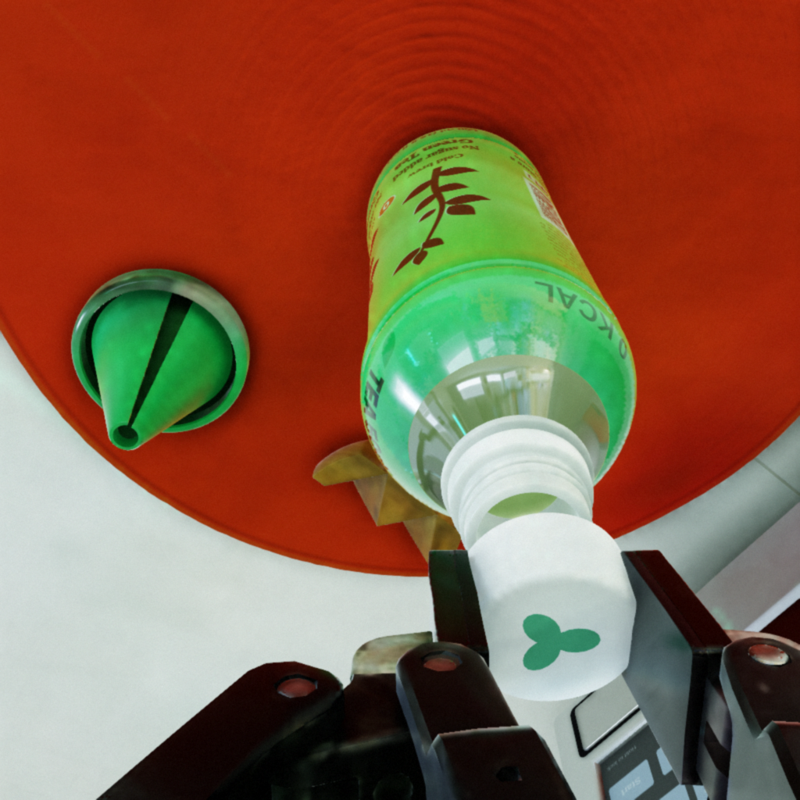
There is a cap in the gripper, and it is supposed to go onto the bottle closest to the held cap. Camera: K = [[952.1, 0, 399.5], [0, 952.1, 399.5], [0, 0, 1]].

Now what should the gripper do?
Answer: Move the cap 2 mm further from the camera. Then push it straight on.
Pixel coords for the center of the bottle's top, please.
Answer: [529, 537]
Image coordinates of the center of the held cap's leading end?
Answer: [540, 576]
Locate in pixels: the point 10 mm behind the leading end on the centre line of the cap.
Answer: [549, 615]
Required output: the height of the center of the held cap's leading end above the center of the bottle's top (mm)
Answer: 15
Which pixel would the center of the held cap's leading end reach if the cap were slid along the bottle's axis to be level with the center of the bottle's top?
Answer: [529, 528]
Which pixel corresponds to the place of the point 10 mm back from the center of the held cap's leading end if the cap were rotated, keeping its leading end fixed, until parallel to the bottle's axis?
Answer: [549, 614]
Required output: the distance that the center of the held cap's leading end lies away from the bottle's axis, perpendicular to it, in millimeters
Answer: 2
